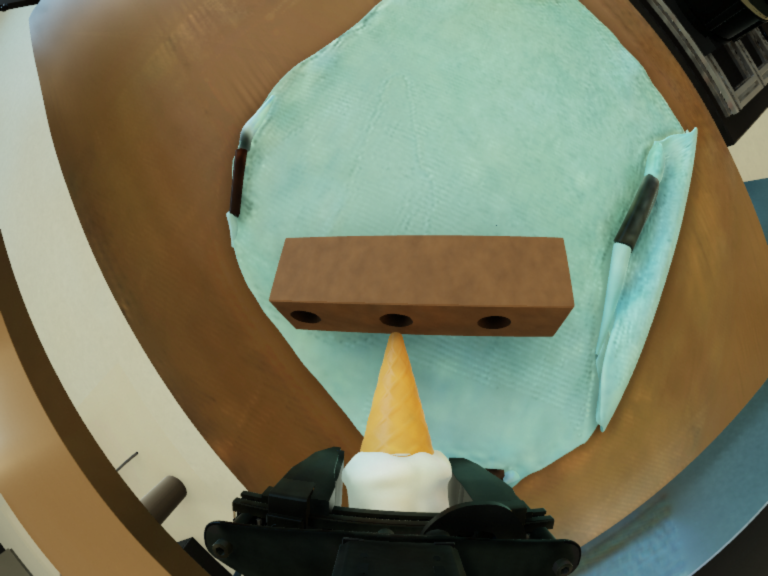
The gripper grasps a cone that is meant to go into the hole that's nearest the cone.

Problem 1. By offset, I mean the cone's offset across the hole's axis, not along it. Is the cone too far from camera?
Yes

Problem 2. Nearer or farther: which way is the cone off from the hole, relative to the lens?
Farther

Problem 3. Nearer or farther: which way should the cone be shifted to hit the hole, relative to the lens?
Nearer

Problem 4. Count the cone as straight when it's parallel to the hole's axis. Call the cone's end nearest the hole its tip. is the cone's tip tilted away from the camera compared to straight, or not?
yes

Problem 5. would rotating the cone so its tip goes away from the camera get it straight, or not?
no

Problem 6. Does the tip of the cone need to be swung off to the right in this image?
Yes.
